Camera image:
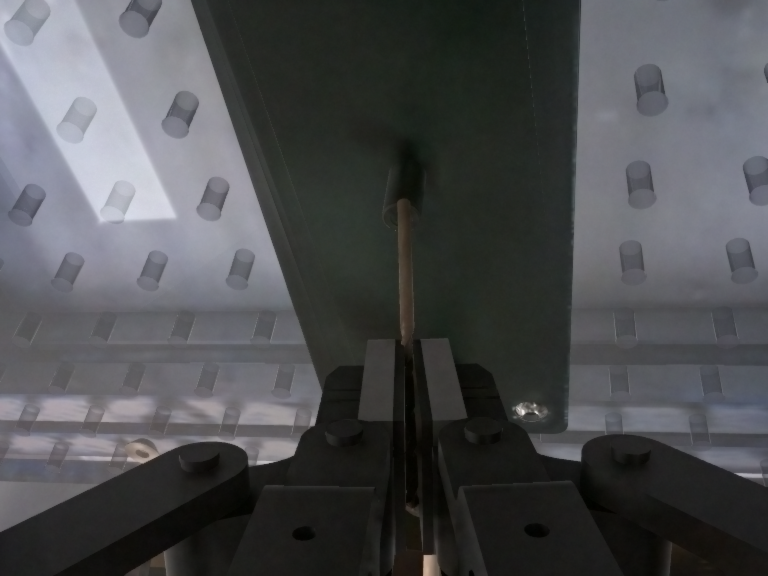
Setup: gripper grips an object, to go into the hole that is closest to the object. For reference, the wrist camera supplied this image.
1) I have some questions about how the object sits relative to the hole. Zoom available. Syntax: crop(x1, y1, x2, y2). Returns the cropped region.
crop(320, 140, 530, 350)
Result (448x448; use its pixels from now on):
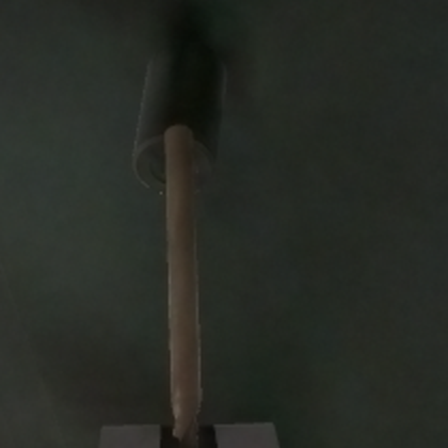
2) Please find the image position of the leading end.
[178, 131]
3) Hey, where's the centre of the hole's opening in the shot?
[173, 168]
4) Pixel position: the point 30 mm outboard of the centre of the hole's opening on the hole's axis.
[138, 413]
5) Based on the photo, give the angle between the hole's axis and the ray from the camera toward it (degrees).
44
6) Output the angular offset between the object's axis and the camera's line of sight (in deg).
55
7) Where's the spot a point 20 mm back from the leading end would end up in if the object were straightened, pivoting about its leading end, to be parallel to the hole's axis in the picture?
[155, 291]
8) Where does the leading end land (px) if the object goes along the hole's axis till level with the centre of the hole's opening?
[180, 118]
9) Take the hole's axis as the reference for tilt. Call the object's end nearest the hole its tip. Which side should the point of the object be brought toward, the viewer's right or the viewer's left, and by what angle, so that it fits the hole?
The viewer's right, 8°
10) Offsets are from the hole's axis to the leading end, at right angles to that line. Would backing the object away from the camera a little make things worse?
No
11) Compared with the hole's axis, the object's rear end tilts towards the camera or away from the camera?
away
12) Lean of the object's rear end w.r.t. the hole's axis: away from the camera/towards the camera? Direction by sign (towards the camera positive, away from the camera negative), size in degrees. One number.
-12
